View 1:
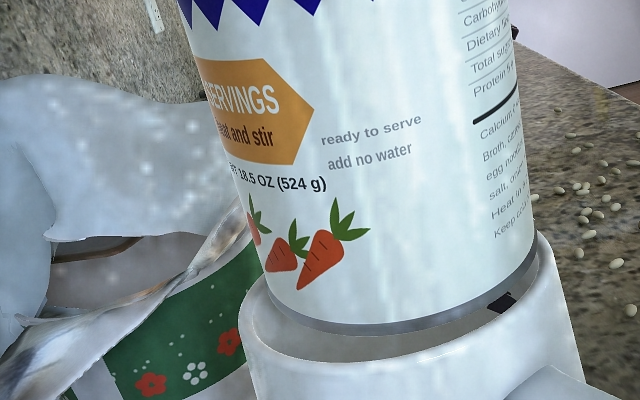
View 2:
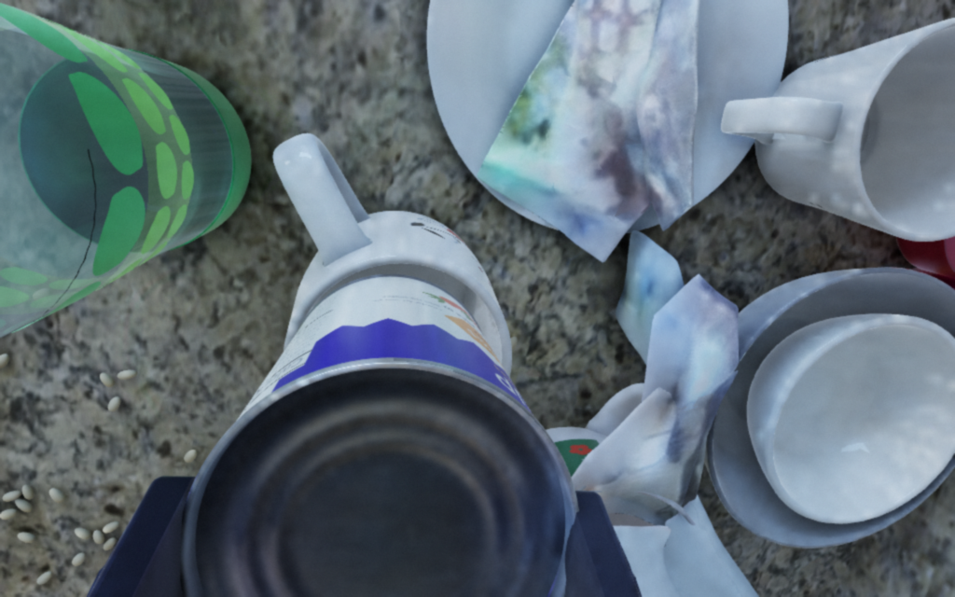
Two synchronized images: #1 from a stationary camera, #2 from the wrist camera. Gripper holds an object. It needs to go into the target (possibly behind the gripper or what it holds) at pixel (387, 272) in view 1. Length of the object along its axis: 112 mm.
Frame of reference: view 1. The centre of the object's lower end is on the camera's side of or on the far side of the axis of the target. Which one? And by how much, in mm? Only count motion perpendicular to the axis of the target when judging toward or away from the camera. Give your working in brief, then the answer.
View 1: leading end at [396, 250], target at [387, 272]
View 2: leading end at [391, 371], target at [401, 366]
Let g be the gap along the axis, d the offset away from view 1's camera, and s the offset to the right in view 1
s ≈ 3.9 mm
In view 1 it looks 5.3 mm out along the axis: 0.89 g + 0.45 d - 0.01 s = 5.3
In view 2 it looks 1.9 mm out along the axis: 0.39 g + 0.91 d - 0.17 s = 1.9
Solving: g = 5.8 mm, d = 0.3 mm
Answer: 0.3 mm to the far side

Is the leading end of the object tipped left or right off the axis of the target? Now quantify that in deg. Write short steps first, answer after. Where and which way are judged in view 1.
Leading end at [396, 250]
50 mm back along its center line: [359, 79]
If it were straight, that would be at [352, 76]
The difference has a component of 5.5 px right
At about 4.01 px/mm, that's 5.5 / 4.01 = 1.4 mm
Its rear end leans asin(1.4 / 50) = 2° that way, so its leading end points left
Answer: 2° left

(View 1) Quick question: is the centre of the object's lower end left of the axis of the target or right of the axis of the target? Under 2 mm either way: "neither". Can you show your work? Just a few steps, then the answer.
Leading end at [396, 250], target at [387, 272]
Gap along the axis ≈ 5.7 mm
Pushed straight in, it lands at [401, 268]
Its miss has a component of 14.0 px right
Scale that way ≈ 3.57 px/mm
Offset = 14.0 / 3.57 = 3.9 mm
Answer: Right

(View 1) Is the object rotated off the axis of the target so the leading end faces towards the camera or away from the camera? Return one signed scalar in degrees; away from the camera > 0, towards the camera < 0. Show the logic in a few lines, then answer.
Leading end at [396, 250]
50 mm back along its center line: [359, 79]
If it were straight, that would be at [352, 76]
The difference has a component of 3.4 px towards the camera
At about 0.68 px/mm, that's 3.4 / 0.68 = 5.0 mm
Its rear end leans asin(5.0 / 50) = 6° that way, so its leading end points away from the camera
Answer: 6
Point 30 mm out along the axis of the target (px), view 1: [362, 174]
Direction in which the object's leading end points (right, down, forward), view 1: [0.23, 0.88, 0.42]
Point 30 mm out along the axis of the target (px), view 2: [403, 400]
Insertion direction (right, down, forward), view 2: [-0.16, -0.28, 0.95]
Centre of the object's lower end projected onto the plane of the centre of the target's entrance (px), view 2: [390, 366]
